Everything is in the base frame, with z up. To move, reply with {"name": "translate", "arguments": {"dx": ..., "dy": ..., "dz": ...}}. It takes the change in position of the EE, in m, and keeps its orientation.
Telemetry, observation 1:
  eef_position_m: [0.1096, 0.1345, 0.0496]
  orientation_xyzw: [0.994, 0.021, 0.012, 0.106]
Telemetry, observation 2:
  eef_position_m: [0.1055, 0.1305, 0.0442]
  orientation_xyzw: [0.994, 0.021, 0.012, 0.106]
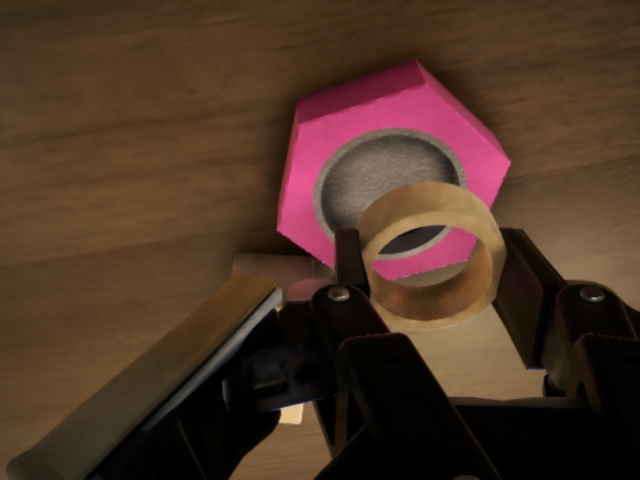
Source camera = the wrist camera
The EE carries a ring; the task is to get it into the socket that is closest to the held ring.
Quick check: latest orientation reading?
[0.994, 0.021, 0.012, 0.106]
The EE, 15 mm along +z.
{"name": "translate", "arguments": {"dx": 0.0000, "dy": 0.0000, "dz": 0.0150}}
